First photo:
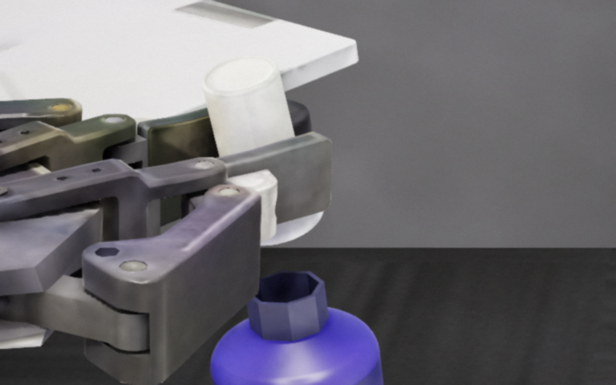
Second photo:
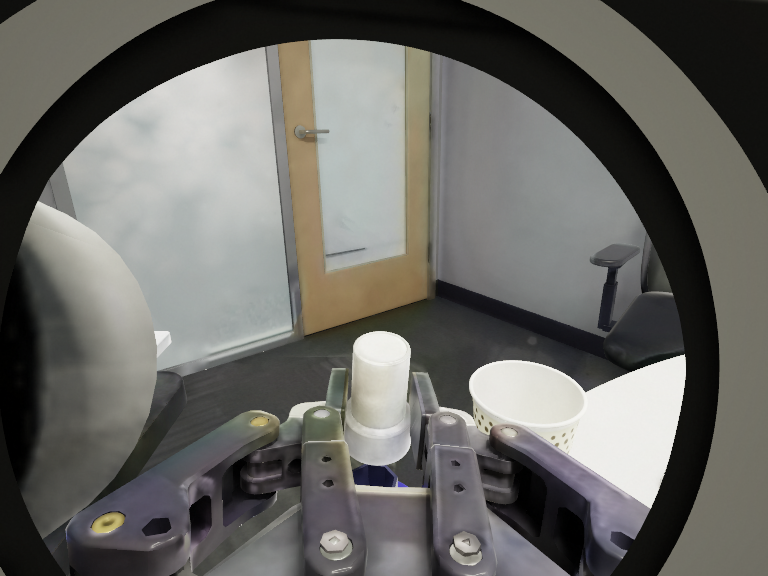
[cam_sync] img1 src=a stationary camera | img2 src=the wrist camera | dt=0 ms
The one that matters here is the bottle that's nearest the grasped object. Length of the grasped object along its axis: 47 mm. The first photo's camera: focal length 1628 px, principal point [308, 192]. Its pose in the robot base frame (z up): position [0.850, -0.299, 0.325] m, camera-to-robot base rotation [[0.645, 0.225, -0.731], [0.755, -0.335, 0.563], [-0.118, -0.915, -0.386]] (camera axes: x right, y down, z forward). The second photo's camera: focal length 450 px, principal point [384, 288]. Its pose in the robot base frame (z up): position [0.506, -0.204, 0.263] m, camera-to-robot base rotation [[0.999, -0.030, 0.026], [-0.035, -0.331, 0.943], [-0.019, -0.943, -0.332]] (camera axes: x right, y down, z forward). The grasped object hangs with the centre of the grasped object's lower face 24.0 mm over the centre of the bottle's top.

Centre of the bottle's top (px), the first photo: [284, 287]
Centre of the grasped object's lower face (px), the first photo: [274, 217]
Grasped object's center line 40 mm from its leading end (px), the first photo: [245, 96]
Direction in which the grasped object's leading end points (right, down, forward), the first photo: [0.19, 0.83, 0.52]
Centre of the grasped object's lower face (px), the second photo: [376, 438]
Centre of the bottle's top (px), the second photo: [371, 480]
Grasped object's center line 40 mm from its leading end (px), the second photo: [381, 361]
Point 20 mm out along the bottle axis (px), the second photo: [370, 443]
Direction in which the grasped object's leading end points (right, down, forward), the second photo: [-0.06, 0.88, 0.47]
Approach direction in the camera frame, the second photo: [0.02, 0.94, 0.33]
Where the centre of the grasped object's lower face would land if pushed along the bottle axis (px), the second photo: [377, 484]
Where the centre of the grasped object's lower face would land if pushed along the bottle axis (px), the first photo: [284, 292]
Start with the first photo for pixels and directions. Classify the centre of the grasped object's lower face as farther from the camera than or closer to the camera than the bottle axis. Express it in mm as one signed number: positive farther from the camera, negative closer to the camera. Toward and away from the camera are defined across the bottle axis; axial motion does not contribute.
-3.3
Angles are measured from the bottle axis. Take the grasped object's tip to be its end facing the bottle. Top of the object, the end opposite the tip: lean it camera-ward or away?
Away
